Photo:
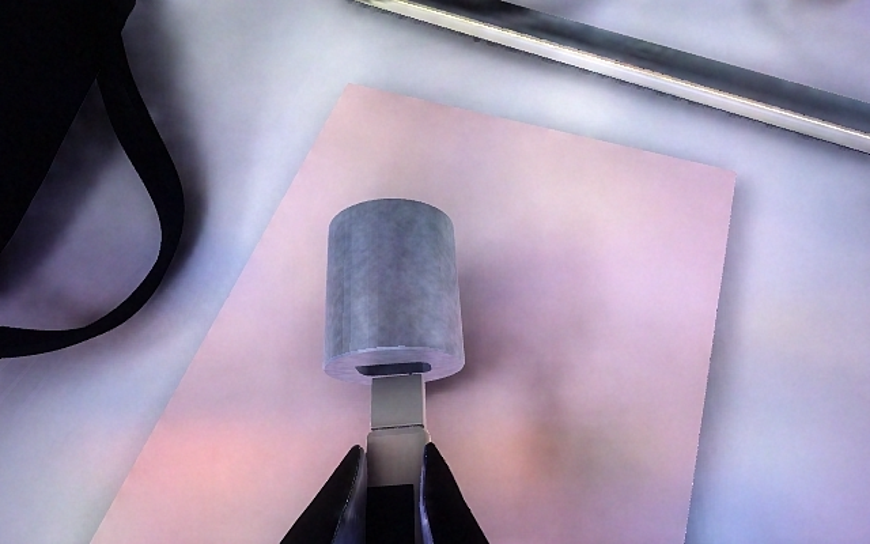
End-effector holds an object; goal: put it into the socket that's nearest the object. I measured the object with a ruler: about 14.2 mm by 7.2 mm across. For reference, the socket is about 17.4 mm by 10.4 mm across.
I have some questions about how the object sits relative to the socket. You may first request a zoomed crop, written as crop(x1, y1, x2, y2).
crop(300, 304, 540, 544)
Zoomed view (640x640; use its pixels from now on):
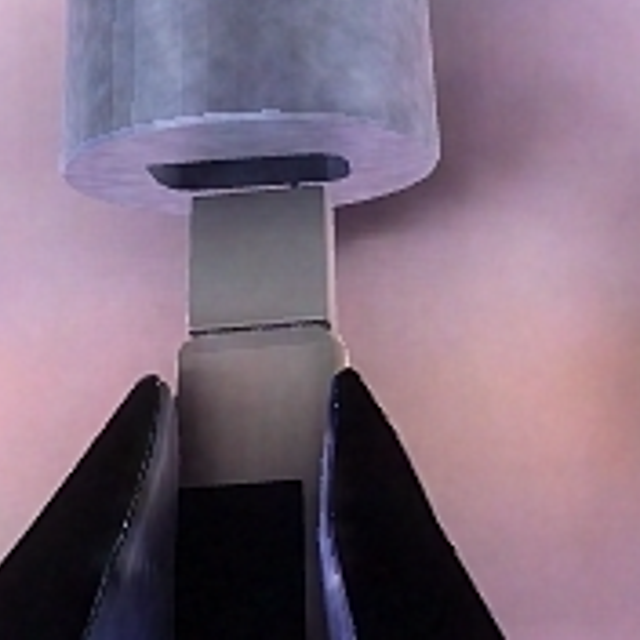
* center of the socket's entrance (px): (252, 172)
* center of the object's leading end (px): (262, 197)
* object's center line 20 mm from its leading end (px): (262, 435)
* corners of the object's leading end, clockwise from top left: (189, 194), (324, 181), (333, 200), (202, 213)
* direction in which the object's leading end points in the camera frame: [-0.04, -0.83, 0.55]
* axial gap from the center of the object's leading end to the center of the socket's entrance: 2 mm
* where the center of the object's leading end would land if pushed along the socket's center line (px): (261, 171)
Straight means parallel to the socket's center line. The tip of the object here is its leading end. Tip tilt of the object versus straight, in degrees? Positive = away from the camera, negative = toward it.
+8°
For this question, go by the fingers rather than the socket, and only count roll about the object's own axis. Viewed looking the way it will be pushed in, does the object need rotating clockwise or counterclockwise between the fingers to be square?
clockwise
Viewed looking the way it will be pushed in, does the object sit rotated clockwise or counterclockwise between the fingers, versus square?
counterclockwise
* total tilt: 8 degrees
